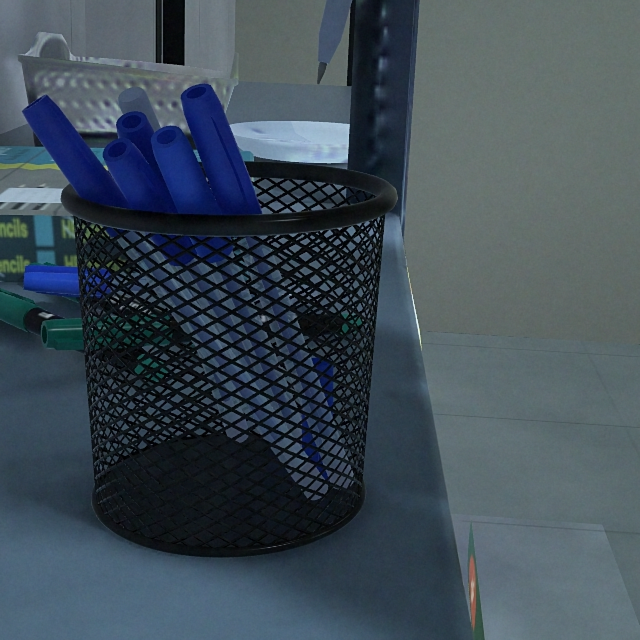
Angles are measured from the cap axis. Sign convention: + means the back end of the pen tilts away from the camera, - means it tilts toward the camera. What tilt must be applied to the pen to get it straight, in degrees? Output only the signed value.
-7

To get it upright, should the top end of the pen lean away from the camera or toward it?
toward

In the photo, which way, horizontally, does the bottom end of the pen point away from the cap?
Left

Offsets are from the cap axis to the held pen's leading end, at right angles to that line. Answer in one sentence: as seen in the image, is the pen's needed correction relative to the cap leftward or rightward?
Its needed correction is rightward.

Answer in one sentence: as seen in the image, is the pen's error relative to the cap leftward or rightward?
Its error is leftward.

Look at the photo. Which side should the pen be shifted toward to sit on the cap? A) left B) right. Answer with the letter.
B
